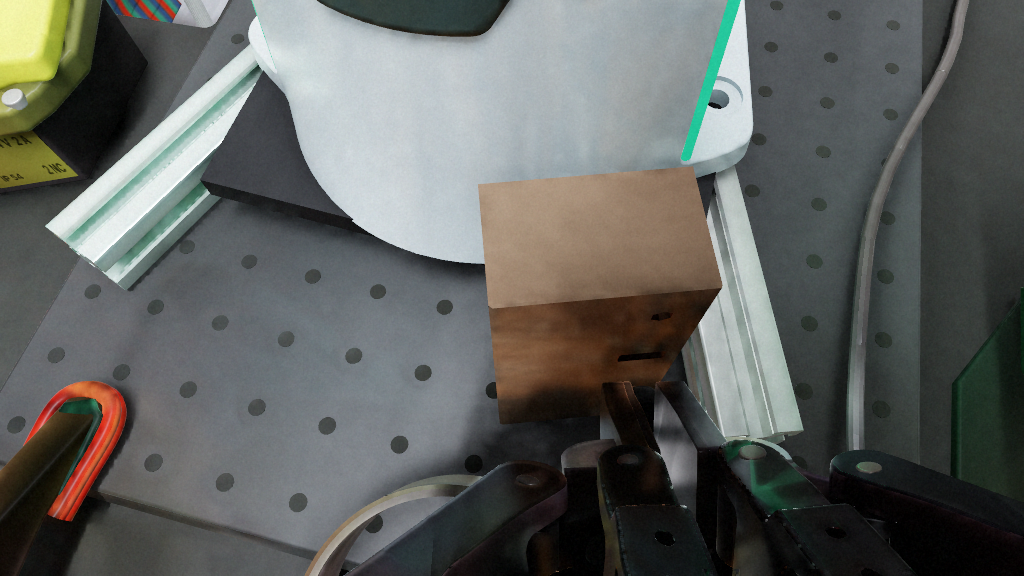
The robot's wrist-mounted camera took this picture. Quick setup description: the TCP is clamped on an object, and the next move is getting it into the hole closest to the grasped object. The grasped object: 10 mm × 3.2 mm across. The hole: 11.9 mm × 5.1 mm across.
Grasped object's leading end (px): (639, 385)
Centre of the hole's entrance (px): (641, 356)
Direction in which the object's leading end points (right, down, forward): [0.00, -0.99, 0.15]
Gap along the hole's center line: 7.0 mm
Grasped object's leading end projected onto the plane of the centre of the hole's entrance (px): (635, 359)
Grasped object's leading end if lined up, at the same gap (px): (646, 382)

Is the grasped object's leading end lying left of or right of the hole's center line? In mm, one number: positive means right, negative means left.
-1.7

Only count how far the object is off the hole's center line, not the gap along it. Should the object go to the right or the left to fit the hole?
It should go to the right.

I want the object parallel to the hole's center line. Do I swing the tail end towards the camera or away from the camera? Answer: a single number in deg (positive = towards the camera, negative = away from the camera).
15

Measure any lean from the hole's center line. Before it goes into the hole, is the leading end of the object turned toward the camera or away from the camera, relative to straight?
toward

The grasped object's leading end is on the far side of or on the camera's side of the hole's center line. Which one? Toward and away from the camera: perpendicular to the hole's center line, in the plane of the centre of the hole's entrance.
Far side

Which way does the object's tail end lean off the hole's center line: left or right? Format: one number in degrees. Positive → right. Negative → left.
-9

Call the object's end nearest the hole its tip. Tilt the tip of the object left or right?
Left
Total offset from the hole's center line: 2.3 mm
